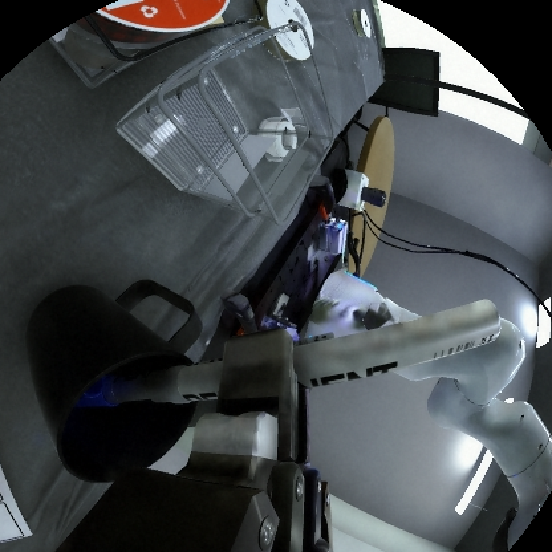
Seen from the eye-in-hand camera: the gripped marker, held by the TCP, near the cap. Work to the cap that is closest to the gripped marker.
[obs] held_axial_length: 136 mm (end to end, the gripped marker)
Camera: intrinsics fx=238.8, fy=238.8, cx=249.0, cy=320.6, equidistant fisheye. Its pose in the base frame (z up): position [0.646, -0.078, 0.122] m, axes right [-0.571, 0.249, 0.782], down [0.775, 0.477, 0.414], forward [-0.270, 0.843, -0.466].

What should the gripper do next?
Tilt the gripped marker's back end 11° farther from the camera, pivoting on its leading end. Move the gripped marker 5.3 mm up in the image and 5.6 mm closer to the camera. Then slide it straight in.
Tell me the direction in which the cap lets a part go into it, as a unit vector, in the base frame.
[0.64, 0.00, -0.77]
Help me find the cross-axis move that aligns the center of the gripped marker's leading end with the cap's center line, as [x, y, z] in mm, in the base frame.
[-2.4, -7.0, -2.0]
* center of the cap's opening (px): [91, 380]
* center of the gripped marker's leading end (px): [145, 387]
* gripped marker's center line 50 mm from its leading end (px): [244, 376]
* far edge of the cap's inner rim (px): [102, 379]
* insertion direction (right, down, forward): [-0.97, 0.18, 0.18]
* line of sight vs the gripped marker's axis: 41°
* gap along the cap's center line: 31.5 mm
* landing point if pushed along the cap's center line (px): [100, 390]
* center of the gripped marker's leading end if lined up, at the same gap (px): [136, 376]
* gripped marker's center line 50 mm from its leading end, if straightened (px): [253, 376]
